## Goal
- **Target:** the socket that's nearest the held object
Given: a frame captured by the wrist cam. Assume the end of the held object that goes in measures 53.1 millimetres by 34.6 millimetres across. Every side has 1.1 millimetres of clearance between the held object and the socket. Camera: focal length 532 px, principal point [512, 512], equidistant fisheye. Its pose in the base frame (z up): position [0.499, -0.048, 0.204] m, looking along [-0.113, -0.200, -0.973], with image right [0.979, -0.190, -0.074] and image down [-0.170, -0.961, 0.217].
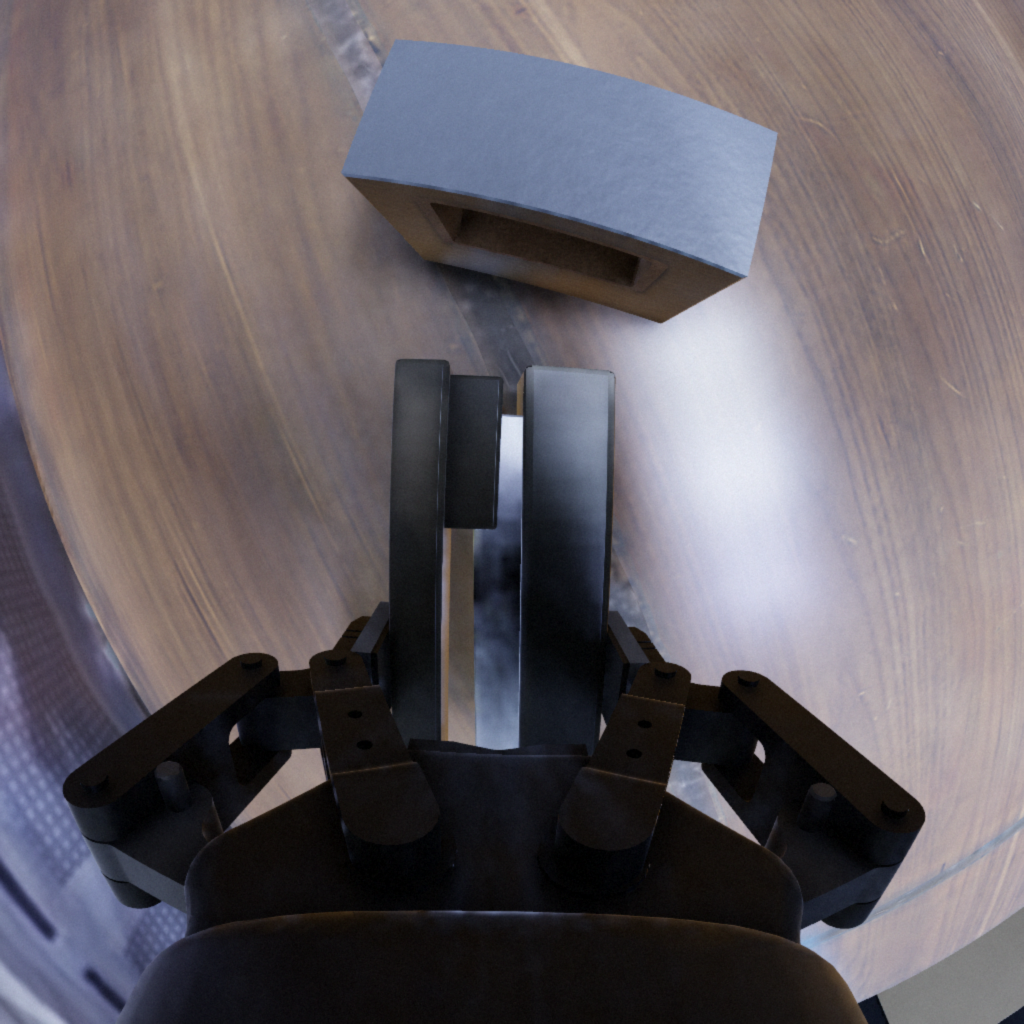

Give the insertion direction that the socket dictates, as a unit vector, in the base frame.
[0.45, 0.89, 0.00]

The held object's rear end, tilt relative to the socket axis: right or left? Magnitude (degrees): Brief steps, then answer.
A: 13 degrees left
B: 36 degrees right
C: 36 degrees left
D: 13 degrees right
Leading end at [505, 371]
50 mm back along its center line: [496, 560]
If it were straight, that would be at [457, 548]
The difference has a component of 40.4 px right
At about 3.66 px/mm, that's 40.4 / 3.66 = 11.0 mm
Its rear end leans asin(11.0 / 50) = 13° that way, so its leading end points left
Answer: D

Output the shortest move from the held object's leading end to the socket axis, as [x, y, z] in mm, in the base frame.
[0.0, 0.0, -0.5]

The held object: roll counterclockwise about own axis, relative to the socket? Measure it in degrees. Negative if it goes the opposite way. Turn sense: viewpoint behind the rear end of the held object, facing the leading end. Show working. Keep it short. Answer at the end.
Across its leading end, its midline runs from [405, 368] to [603, 378]
Matched to the socket, that would run from [407, 369] to [605, 377]
So it's rolled about 5° clockwise
Answer: -5

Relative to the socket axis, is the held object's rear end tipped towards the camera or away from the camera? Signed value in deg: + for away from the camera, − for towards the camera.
-7

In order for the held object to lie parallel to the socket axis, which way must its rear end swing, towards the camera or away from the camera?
Away

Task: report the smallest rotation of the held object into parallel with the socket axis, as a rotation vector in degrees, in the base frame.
[5, -3, -13]

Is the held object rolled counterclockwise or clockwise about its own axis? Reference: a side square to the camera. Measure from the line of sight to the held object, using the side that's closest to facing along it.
Clockwise
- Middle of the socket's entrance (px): [541, 246]
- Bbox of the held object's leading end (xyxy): [394, 357, 619, 385]
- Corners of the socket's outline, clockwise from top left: [428, 201], [655, 260], [630, 289], [453, 241]
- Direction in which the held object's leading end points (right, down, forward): [0.05, -0.99, -0.12]
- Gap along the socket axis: 35.5 mm
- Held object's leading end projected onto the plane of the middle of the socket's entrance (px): [541, 246]
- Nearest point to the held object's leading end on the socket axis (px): [505, 371]
